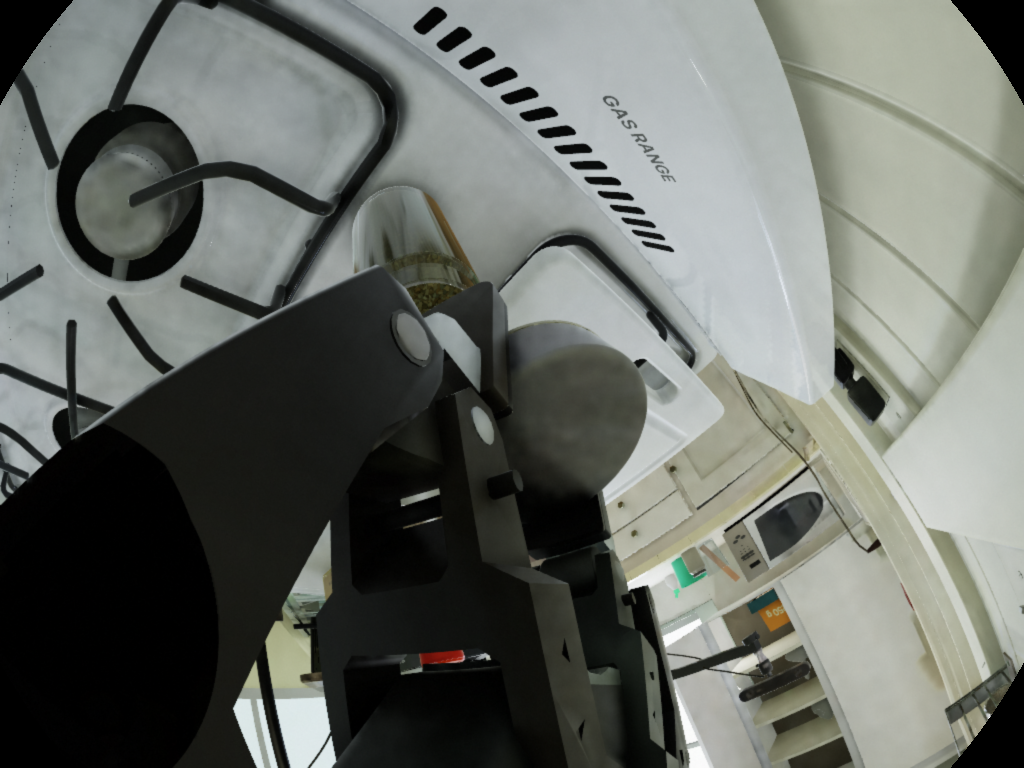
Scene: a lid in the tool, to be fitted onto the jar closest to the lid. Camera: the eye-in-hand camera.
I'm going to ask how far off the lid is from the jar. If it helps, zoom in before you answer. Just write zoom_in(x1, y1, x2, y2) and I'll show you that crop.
zoom_in(230, 140, 710, 620)
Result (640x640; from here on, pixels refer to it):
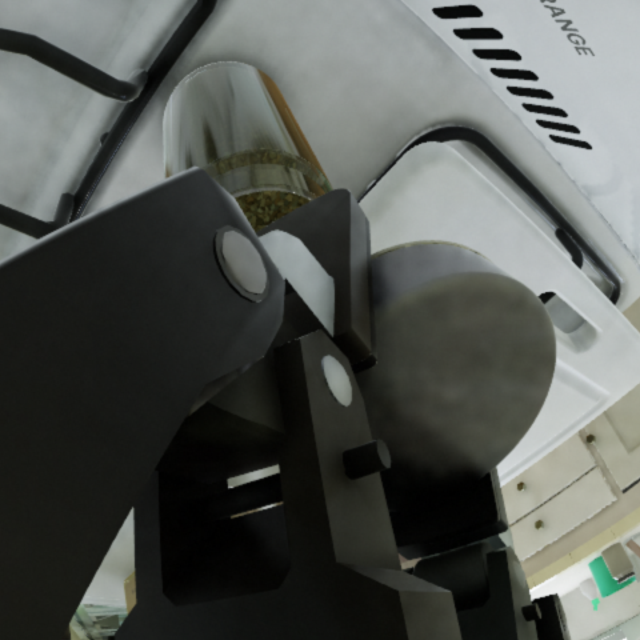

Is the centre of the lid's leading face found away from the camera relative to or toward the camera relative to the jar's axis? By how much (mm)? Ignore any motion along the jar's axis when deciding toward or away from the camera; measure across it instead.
Toward, 4 mm

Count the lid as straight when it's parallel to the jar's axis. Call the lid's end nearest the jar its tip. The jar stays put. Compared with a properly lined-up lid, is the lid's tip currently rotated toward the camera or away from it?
The tip is rotated 15° away from the camera.

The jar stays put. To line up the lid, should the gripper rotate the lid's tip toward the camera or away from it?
Rotate the tip 15° toward the camera.

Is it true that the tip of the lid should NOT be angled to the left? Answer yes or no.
yes
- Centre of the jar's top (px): [263, 259]
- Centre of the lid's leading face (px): [407, 364]
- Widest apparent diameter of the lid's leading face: 262 px
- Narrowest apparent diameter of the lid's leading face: 196 px
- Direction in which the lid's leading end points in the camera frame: [-0.40, -0.46, 0.79]
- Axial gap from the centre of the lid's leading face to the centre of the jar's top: 46 mm
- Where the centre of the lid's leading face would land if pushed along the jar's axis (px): [333, 215]
